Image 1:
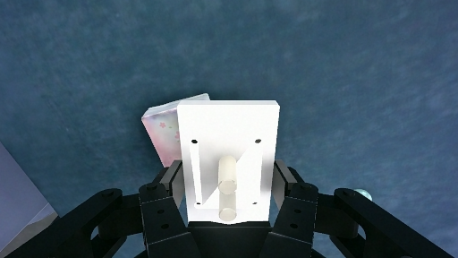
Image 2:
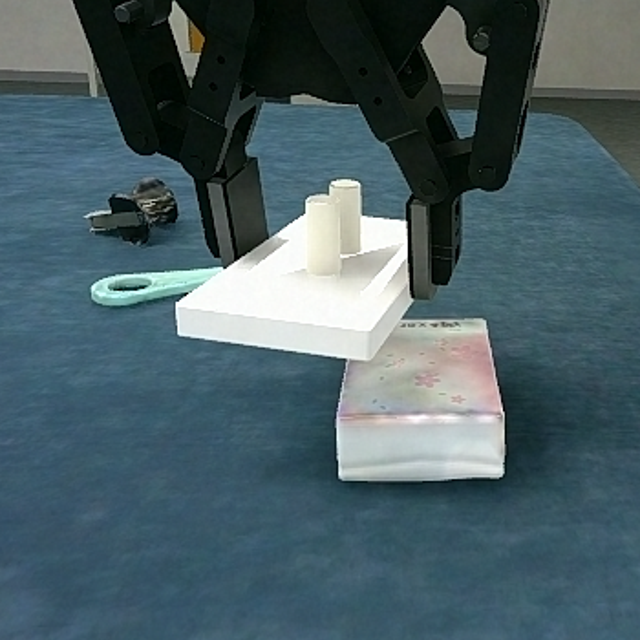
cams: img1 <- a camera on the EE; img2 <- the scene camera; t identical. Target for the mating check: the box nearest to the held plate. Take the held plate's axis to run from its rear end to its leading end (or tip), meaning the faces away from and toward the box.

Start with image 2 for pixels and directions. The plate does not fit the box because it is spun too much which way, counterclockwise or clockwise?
clockwise

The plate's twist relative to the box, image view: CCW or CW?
CW

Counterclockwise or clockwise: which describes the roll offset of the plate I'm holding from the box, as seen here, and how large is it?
Clockwise, 16°.

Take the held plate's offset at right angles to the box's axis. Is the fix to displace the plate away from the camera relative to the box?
No

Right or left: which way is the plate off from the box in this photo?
It's off to the left.
